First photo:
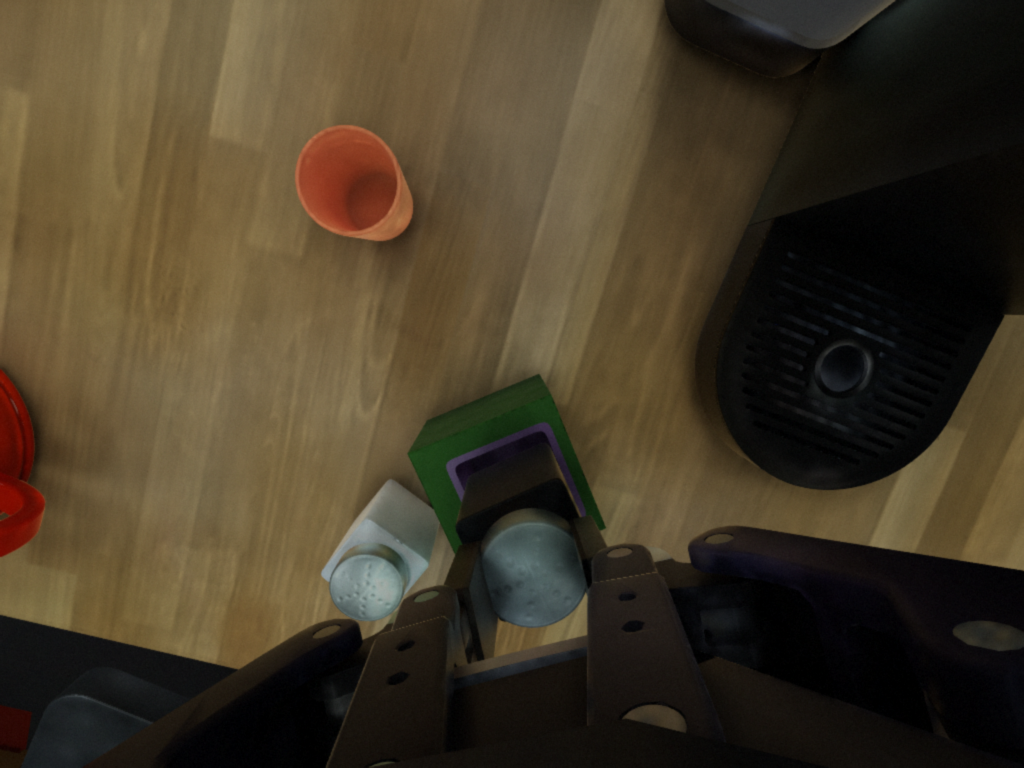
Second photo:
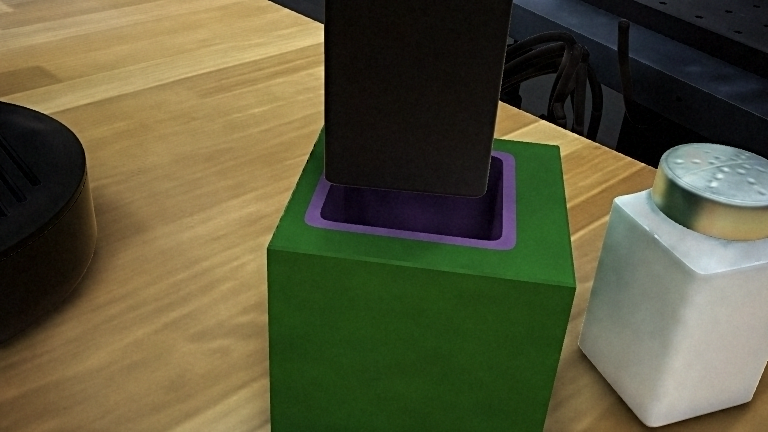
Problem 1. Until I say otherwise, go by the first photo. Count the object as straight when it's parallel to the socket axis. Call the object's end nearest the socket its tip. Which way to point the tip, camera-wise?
Toward the camera.
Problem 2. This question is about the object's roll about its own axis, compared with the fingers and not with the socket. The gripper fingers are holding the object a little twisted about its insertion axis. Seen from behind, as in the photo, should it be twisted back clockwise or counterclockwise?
Clockwise
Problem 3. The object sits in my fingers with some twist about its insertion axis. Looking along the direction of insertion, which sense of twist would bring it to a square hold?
Clockwise
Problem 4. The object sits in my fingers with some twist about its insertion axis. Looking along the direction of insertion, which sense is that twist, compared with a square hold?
Counterclockwise
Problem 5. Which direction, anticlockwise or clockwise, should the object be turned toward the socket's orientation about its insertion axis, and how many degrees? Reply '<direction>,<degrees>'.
clockwise,2
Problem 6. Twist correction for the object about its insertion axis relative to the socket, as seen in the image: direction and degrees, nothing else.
clockwise 2°
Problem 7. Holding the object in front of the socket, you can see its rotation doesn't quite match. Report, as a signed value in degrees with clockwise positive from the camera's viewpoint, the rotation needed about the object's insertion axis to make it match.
+2 degrees
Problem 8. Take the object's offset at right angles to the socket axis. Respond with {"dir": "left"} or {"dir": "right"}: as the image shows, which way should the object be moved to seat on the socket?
{"dir": "left"}
